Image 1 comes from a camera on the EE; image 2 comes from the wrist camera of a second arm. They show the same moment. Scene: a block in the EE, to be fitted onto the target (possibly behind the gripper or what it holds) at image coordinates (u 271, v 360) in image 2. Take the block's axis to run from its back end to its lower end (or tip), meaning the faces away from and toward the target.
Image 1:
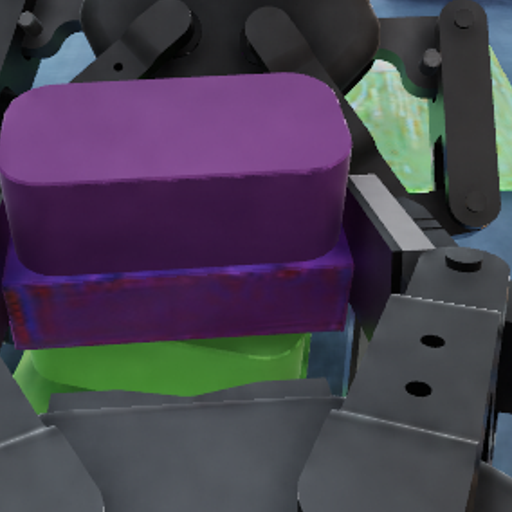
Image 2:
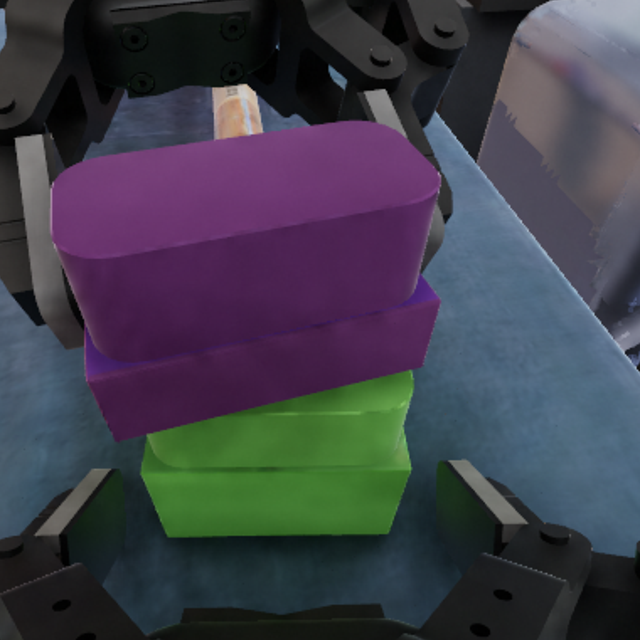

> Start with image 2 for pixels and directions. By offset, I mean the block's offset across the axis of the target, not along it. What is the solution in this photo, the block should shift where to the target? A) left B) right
B
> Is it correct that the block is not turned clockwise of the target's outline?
Yes
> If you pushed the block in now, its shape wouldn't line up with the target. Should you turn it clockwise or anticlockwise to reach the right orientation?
Turn it clockwise.
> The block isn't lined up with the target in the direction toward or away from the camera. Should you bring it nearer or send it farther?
Nearer
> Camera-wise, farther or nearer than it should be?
Farther
